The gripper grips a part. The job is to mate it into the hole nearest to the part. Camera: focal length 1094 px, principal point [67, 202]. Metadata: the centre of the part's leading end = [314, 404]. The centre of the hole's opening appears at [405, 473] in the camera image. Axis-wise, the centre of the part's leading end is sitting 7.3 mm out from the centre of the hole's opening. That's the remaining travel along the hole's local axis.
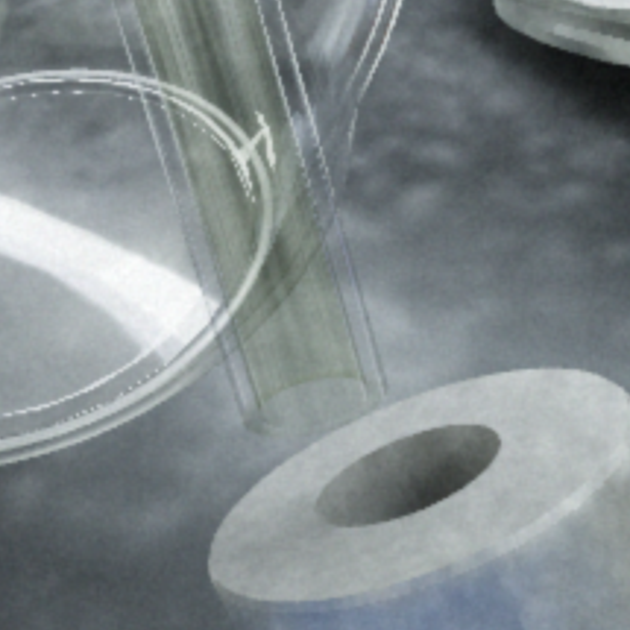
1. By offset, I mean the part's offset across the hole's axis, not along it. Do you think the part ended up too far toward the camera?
Yes
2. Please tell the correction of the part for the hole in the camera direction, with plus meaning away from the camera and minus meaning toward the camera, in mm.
+1.0 mm
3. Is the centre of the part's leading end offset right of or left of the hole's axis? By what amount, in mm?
Left, 3.4 mm
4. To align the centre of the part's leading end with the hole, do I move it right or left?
Right
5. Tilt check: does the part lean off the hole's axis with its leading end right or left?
Left
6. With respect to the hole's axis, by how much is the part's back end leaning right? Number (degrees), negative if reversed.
10
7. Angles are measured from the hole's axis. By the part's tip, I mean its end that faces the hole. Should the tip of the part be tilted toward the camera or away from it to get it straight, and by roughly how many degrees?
Toward the camera, 8°
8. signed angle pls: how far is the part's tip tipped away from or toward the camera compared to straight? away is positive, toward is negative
+8°
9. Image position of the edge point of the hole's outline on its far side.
[387, 443]
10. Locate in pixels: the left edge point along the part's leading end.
[242, 424]
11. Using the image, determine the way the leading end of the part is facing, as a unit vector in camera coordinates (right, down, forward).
[0.31, 0.94, 0.17]
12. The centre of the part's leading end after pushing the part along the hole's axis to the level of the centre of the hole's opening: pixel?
[361, 498]
